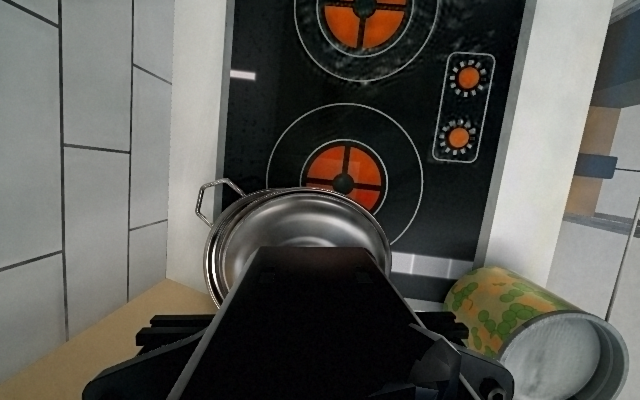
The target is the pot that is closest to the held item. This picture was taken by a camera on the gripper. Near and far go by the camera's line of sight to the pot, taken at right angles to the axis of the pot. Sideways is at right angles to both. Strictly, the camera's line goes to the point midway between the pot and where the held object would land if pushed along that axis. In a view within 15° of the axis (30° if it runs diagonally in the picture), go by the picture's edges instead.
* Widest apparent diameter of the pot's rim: 154 px
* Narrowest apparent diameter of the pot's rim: 144 px
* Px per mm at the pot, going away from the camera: 1.6

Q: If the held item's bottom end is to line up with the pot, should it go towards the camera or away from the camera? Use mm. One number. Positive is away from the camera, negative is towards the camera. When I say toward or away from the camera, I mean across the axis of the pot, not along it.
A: 15

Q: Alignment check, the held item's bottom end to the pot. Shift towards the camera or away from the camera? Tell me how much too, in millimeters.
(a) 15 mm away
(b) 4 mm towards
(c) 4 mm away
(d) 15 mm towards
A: a
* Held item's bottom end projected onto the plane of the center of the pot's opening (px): (310, 257)
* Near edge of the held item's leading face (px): (344, 194)

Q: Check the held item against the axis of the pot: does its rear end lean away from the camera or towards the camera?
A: Away

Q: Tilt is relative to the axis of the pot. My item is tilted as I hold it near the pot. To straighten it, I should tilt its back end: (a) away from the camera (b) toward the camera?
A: b
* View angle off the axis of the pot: 26 deg
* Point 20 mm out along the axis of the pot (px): (273, 285)

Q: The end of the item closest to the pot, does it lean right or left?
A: It leans left.

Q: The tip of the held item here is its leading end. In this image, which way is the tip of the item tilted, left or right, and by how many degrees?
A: Left, 12 degrees
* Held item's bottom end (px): (306, 268)
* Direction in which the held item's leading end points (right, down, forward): [-0.05, -0.33, 0.94]
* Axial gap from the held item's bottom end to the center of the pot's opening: 17 mm
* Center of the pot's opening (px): (281, 270)
